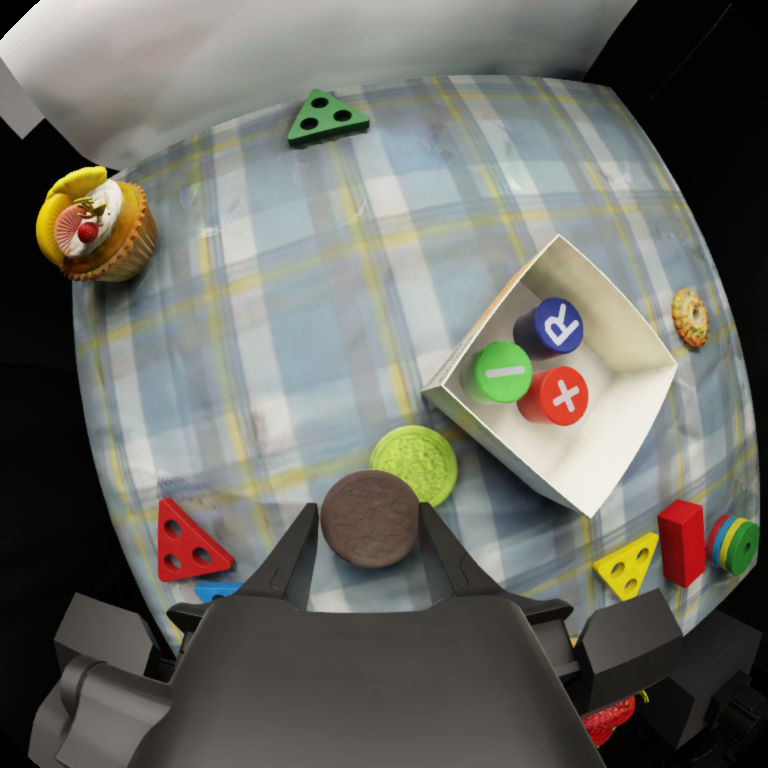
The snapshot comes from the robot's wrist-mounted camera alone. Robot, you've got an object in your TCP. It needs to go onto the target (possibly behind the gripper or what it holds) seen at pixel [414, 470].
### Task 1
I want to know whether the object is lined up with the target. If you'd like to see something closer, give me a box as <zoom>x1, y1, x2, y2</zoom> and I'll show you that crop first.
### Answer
<zoom>220, 340, 510, 630</zoom>
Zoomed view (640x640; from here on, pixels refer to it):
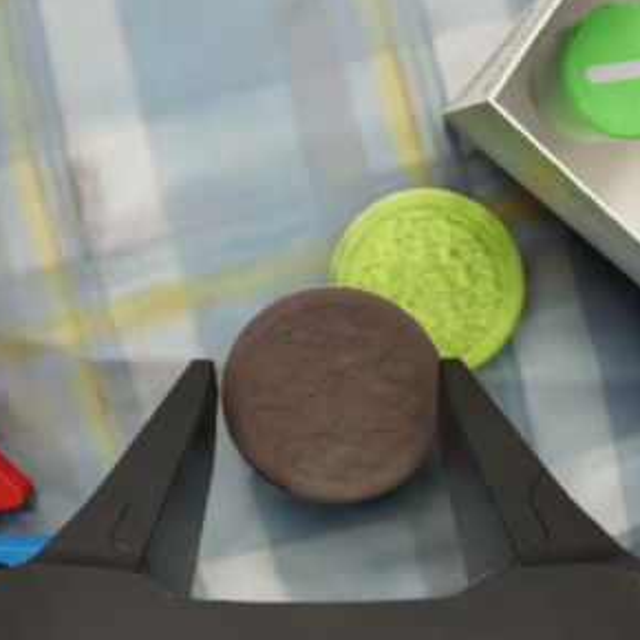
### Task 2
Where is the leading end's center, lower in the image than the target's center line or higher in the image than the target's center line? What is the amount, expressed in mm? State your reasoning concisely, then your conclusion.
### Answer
Leading end at [334, 392], target at [429, 288]
Gap along the axis ≈ 17.4 mm
Pushed straight on, it lands at [333, 369]
Its miss has a component of 79.6 px toward the bottom of the picture
Scale that way ≈ 4.28 px/mm
Offset = 79.6 / 4.28 = 18.6 mm
=> 18.6 mm lower
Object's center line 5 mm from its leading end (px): [334, 396]
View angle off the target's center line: 12 degrees
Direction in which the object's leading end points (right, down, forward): [-0.04, 0.20, 0.98]
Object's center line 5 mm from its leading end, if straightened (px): [334, 399]
